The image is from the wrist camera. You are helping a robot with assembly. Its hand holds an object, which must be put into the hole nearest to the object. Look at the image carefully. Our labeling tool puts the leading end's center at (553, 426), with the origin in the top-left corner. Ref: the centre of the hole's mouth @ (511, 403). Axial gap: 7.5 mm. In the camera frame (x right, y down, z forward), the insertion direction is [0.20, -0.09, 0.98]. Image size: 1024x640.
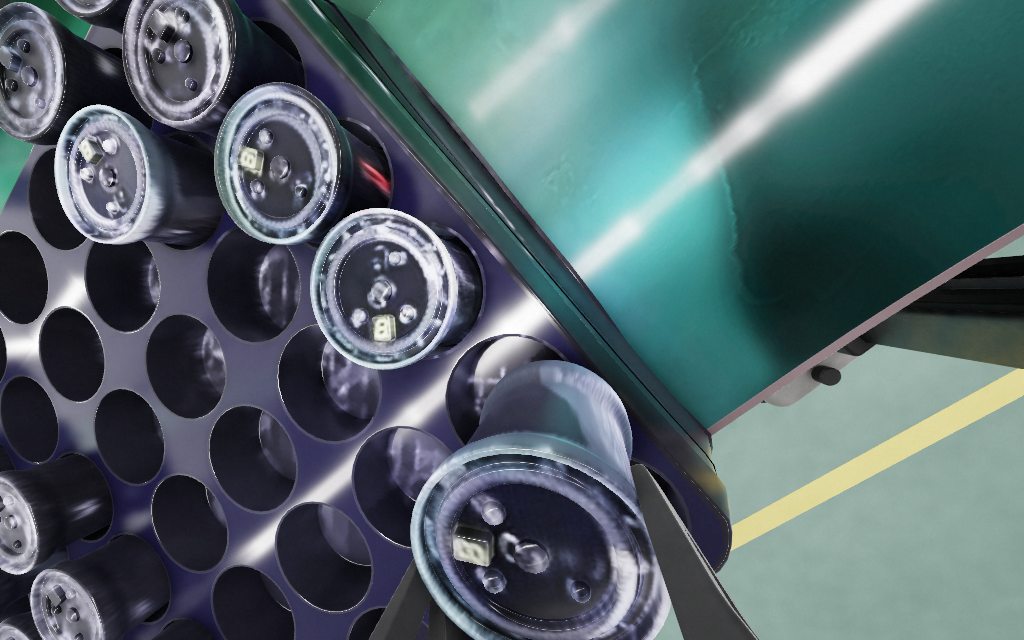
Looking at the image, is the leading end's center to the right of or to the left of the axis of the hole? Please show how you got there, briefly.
Leading end at (553, 426), hole at (511, 403)
Gap along the axis ≈ 7.5 mm
Pushed straight in, it lands at (554, 420)
Its miss has a component of 46.3 px right
Scale that way ≈ 1.93 px/mm
Offset = 46.3 / 1.93 = 24.0 mm
So: Right
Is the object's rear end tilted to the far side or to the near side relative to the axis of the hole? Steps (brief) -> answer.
If it were straight, the object would be seen about 24° from end-on
It's seen about 31° from end-on
Its rear end leans 31 - 24 = 7° to the far side, so its leading end points to the near side
So: Far side
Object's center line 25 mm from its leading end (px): (548, 458)
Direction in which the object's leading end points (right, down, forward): [0.22, -0.19, 0.96]
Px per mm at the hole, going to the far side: 1.8
